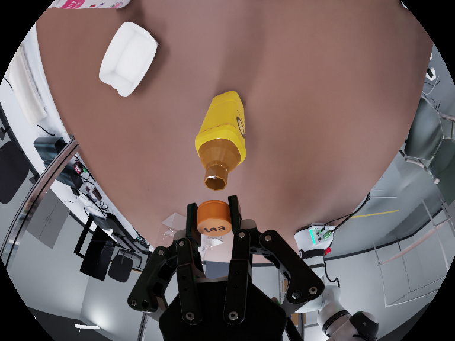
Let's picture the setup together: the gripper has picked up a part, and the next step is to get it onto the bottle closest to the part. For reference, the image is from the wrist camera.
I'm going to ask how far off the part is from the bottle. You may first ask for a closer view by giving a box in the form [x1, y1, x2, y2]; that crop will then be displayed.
[160, 150, 260, 250]
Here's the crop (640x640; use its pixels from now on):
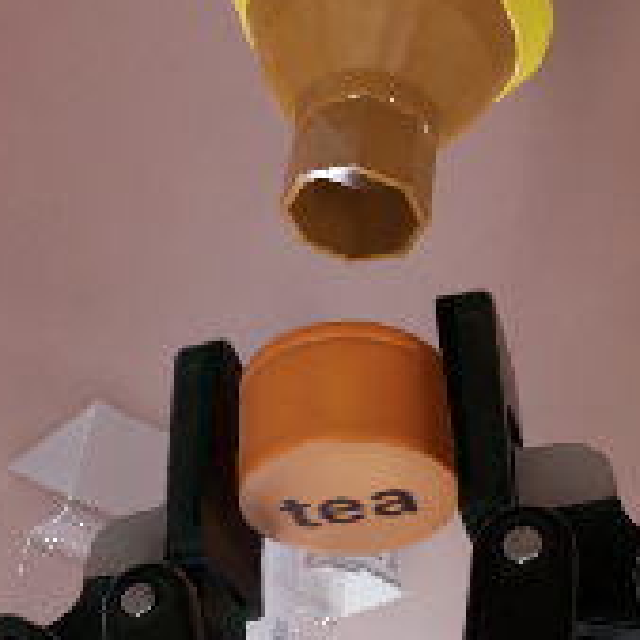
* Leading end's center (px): [346, 384]
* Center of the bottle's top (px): [353, 216]
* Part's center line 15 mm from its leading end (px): [348, 469]
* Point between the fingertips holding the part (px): [348, 358]
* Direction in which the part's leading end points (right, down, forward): [-0.08, -0.63, 0.77]
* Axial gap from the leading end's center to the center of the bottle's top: 35.7 mm
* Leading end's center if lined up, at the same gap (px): [326, 395]
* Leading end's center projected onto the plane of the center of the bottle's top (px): [371, 204]
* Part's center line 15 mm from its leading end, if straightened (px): [334, 474]

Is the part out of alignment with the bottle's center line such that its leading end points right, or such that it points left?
Left

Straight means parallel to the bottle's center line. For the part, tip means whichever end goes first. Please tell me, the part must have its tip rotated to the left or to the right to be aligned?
To the right.

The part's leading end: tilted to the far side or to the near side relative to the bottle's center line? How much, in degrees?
7° to the far side

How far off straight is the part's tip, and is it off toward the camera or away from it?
7°, away from the camera

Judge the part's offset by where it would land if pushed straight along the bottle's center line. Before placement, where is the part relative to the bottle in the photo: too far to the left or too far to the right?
It's too far to the right.

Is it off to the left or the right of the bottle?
right

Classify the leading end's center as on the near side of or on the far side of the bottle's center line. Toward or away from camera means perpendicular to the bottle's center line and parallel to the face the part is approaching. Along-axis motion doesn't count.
Near side
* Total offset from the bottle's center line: 4.7 mm
